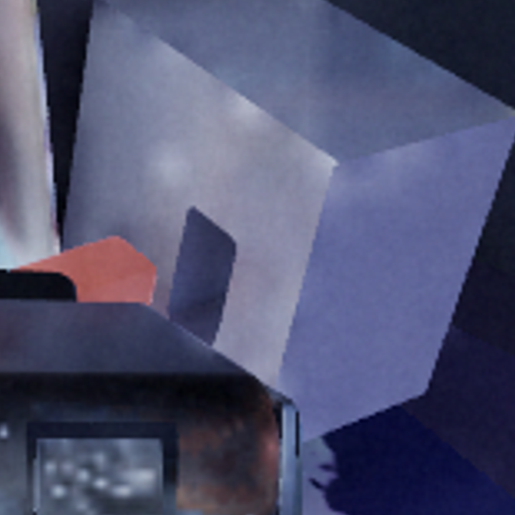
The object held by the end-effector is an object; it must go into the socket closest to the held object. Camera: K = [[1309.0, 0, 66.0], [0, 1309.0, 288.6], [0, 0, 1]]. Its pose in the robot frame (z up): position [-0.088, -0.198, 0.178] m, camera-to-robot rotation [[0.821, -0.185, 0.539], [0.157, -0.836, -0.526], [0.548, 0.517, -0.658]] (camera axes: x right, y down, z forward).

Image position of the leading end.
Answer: x=131, y=301
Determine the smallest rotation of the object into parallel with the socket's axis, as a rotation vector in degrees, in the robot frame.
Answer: [0, -4, 0]
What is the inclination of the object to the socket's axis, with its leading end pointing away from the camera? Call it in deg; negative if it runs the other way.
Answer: 3
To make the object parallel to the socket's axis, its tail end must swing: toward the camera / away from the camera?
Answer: away
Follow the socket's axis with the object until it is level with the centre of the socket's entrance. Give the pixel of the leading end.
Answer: x=188, y=284
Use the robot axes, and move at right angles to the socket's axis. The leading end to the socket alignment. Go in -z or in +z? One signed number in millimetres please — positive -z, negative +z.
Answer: -2.8
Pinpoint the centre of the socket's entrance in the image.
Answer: x=200, y=281
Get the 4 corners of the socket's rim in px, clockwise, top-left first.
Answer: x=188, y=201, x=238, y=242, x=212, y=359, x=165, y=316
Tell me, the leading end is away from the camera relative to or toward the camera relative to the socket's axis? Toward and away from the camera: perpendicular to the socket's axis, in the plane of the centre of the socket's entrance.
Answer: away
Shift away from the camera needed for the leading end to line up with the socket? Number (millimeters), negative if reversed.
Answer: -3.7
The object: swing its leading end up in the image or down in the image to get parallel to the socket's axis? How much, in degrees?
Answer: 3 deg down
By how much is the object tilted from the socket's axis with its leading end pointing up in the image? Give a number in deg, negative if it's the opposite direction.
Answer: 3
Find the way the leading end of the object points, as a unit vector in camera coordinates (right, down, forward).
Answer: [0.79, -0.27, 0.54]
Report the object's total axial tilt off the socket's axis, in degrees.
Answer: 4
